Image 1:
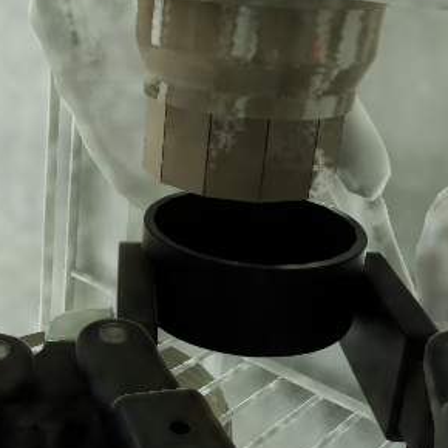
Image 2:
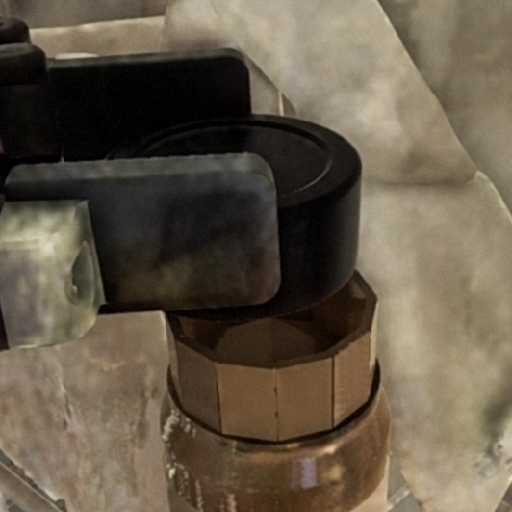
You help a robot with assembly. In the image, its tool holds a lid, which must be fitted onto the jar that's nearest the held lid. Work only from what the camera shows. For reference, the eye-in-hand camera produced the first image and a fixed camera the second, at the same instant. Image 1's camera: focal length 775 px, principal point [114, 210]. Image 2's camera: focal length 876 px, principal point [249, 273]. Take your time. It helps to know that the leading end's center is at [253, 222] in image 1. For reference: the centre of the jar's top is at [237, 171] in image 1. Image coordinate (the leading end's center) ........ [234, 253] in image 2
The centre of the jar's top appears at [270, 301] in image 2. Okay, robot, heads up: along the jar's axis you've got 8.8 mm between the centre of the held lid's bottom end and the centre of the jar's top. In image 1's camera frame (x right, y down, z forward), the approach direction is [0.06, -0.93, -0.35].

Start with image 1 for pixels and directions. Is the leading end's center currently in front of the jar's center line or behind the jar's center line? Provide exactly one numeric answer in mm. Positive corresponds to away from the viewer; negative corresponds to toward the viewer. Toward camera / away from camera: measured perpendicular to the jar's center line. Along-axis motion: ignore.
-5
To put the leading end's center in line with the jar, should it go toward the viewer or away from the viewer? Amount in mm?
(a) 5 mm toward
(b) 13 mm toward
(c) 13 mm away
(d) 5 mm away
d
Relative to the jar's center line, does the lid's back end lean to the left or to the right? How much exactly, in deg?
1 degree right
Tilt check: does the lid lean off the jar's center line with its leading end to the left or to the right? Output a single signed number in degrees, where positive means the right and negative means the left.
-1
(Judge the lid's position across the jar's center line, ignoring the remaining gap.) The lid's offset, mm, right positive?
4 mm
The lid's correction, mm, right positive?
-4 mm
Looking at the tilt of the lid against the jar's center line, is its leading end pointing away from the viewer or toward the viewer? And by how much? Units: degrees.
1 degree toward
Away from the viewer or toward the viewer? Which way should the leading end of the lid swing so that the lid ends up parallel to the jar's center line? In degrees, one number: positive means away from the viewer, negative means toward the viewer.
+1
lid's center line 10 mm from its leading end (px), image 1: [248, 267]
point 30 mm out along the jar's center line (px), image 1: [222, 301]
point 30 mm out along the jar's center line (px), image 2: [265, 150]
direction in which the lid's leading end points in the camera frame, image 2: [0.03, 0.86, 0.52]
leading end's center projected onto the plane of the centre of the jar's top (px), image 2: [236, 293]
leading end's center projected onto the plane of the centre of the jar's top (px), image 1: [258, 181]
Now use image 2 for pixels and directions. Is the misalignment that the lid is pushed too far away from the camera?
Yes
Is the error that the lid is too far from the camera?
Yes
